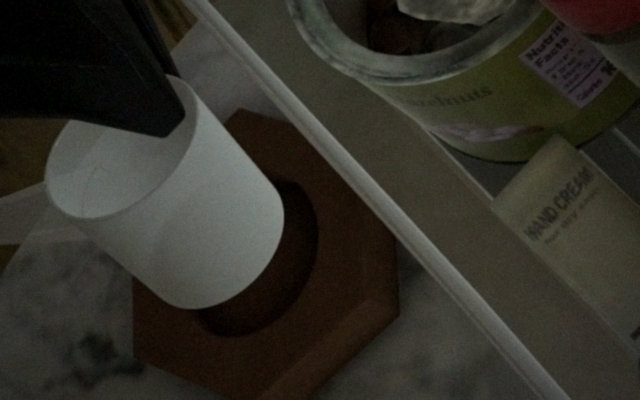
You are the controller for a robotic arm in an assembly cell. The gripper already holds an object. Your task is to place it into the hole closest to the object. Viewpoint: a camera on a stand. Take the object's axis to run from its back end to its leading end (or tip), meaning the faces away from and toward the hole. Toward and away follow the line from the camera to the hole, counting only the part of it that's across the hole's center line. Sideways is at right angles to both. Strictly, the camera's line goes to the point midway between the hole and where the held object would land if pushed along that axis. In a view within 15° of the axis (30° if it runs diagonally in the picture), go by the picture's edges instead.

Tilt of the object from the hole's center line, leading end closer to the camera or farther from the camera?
Closer
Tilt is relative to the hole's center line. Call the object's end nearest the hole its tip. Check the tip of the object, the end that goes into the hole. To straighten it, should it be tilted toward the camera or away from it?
Away from it
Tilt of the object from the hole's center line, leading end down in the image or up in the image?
Down
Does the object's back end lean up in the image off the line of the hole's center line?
Yes
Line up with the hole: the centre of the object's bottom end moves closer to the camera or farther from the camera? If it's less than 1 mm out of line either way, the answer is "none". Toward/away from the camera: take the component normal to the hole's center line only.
none
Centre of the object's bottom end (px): (217, 242)
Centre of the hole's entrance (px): (242, 251)
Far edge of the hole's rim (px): (183, 221)
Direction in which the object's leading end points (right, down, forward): [0.49, 0.53, 0.70]
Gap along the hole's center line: 11.5 mm
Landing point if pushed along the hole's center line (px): (241, 254)
